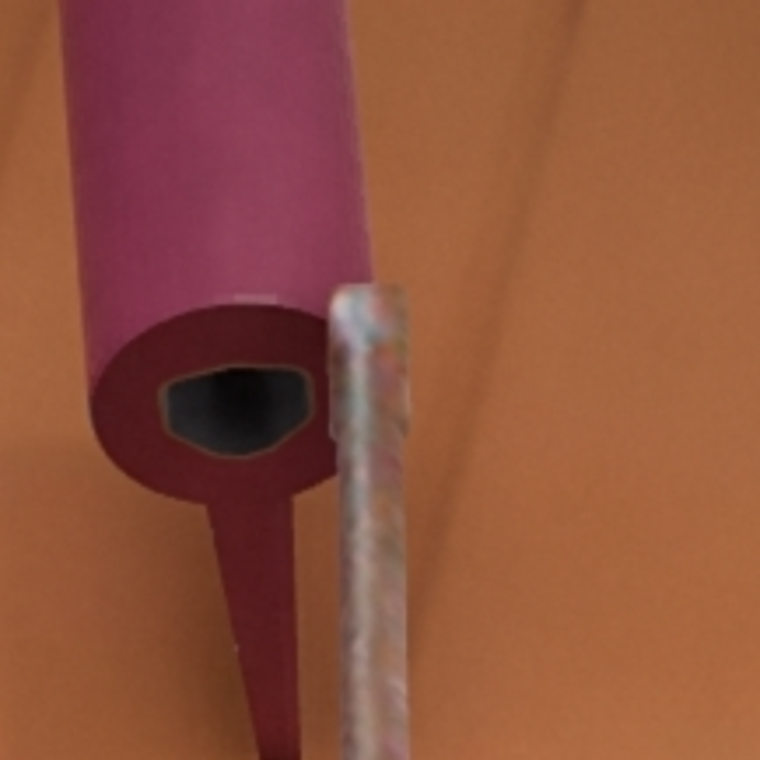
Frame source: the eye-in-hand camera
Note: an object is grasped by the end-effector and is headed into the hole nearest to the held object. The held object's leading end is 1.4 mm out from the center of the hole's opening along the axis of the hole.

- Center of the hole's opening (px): (238, 413)
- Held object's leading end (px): (367, 292)
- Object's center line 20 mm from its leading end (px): (372, 579)
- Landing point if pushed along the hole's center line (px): (365, 273)
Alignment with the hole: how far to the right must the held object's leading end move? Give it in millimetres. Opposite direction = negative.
-9.6
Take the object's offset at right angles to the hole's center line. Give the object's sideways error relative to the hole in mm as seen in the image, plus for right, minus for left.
+9.6 mm
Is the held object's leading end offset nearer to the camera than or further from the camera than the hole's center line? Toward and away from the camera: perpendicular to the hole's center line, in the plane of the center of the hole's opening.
Nearer
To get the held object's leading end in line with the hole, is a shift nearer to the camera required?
No
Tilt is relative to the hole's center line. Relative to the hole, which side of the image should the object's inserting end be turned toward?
Left
